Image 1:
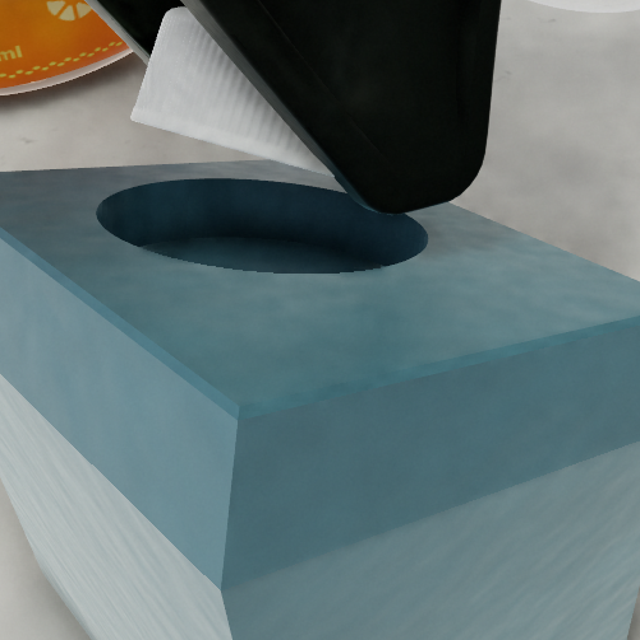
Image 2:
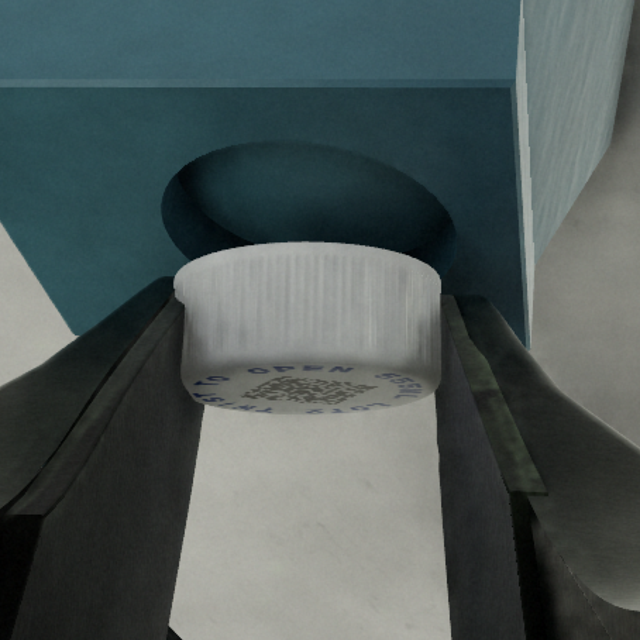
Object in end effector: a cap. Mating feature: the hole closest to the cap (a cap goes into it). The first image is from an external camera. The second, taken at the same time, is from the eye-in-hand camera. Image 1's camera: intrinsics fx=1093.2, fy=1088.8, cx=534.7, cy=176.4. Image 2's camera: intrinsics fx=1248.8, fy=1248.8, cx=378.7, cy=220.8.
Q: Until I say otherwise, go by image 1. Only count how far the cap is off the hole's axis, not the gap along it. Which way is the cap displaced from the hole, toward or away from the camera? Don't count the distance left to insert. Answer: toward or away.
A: away

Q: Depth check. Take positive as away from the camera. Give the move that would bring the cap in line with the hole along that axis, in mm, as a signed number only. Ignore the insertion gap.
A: -0.9

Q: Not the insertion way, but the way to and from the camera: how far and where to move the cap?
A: 0.9 mm closer to the camera

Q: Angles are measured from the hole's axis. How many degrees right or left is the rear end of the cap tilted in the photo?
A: 10° right.

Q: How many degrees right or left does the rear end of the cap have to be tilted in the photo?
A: 10° left.

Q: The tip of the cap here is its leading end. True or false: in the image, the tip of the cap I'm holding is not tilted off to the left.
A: False

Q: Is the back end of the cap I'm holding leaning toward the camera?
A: No.
